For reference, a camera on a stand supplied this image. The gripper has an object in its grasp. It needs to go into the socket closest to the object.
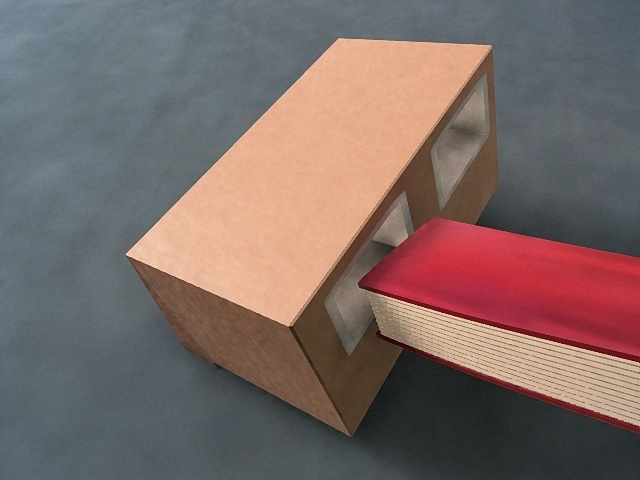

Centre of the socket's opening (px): (376, 271)
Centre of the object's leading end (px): (405, 275)
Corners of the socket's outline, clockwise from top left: (399, 199), (411, 251), (353, 343), (332, 295)
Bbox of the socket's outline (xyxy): [332, 199, 411, 343]
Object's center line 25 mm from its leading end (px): (487, 297)
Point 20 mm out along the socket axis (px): (445, 293)
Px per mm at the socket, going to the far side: 1.7
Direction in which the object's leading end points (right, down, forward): [-0.65, -0.16, 0.74]
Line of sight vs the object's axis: 52°
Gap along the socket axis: 6.4 mm
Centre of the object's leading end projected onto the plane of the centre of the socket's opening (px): (385, 268)
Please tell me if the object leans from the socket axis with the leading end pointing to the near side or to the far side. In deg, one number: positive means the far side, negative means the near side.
15
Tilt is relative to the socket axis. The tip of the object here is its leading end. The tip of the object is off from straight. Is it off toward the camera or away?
away
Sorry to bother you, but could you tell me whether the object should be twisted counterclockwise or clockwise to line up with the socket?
Counterclockwise
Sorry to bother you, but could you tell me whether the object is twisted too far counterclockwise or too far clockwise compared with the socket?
Clockwise
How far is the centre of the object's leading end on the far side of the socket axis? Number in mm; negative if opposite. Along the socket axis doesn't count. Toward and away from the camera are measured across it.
4.8
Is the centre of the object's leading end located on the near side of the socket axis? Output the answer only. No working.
No
